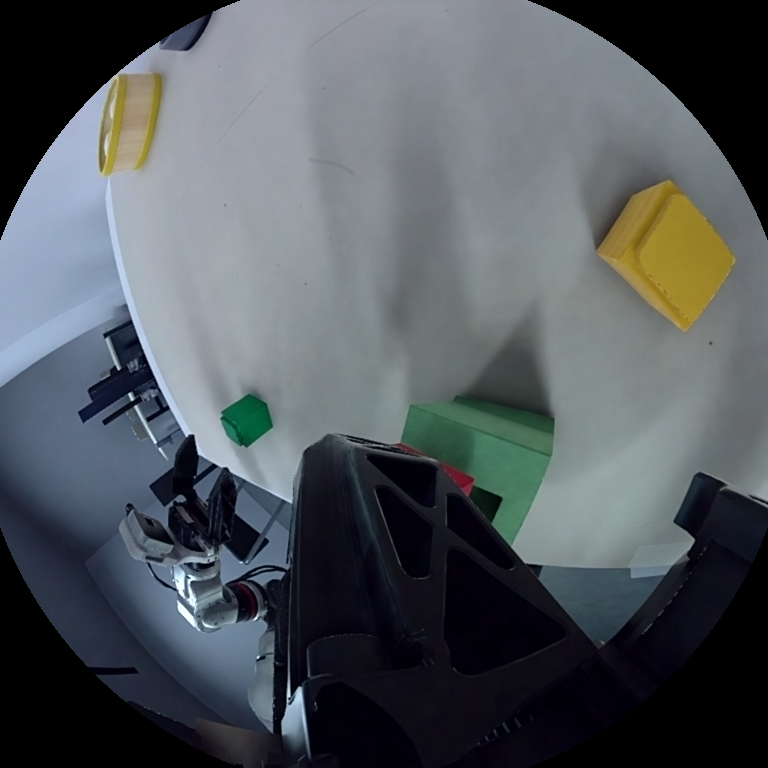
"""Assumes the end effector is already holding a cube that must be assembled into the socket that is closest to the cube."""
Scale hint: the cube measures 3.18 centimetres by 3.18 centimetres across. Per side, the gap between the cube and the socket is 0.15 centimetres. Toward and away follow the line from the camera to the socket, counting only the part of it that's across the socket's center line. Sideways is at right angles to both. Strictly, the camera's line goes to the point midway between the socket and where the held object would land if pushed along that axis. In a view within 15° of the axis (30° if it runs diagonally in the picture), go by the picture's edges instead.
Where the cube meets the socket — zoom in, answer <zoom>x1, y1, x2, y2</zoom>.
<zoom>290, 340, 600, 650</zoom>
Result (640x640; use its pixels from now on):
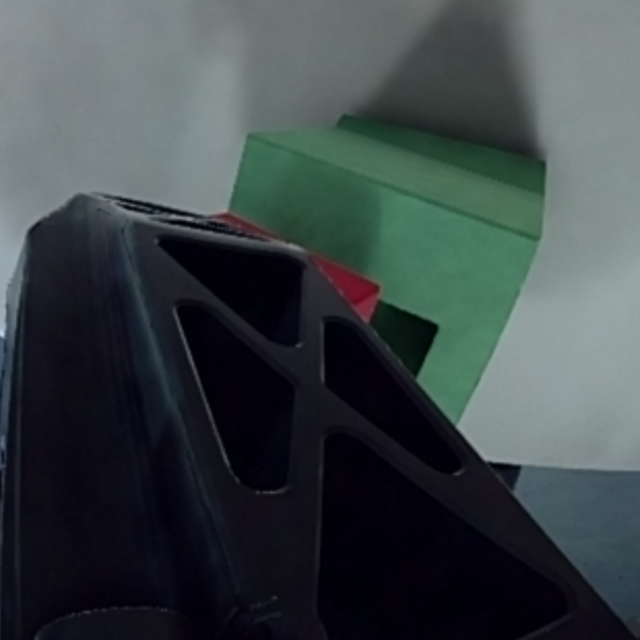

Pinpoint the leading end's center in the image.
[270, 327]

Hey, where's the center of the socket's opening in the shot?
[318, 367]

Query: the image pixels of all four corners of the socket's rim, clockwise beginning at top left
[264, 248], [440, 324], [366, 476], [217, 395]

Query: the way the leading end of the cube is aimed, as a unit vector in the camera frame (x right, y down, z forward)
[0.63, 0.07, 0.77]

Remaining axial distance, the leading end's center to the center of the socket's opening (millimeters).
7 mm

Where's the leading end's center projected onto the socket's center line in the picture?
[302, 382]

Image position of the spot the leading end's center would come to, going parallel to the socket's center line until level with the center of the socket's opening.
[288, 316]

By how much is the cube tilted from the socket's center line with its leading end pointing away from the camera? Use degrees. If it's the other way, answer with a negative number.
-1
